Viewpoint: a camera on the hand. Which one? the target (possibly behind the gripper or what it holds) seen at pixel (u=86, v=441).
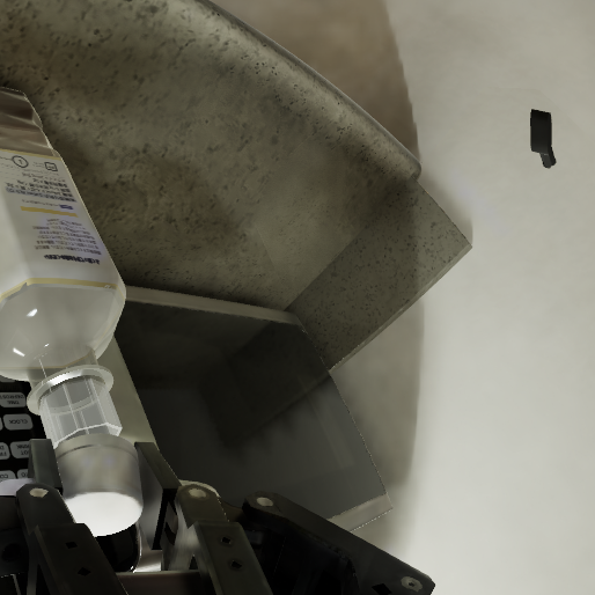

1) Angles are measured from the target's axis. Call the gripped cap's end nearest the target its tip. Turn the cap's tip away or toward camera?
toward
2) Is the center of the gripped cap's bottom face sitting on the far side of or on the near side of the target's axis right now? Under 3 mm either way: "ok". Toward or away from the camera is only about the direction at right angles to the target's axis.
ok
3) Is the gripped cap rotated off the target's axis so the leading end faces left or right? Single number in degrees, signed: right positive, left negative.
9
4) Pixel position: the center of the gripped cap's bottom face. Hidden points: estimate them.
(92, 462)
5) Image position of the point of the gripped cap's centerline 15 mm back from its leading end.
(96, 498)
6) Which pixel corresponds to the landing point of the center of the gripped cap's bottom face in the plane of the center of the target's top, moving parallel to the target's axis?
(86, 442)
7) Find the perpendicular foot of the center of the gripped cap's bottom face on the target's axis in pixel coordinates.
(93, 461)
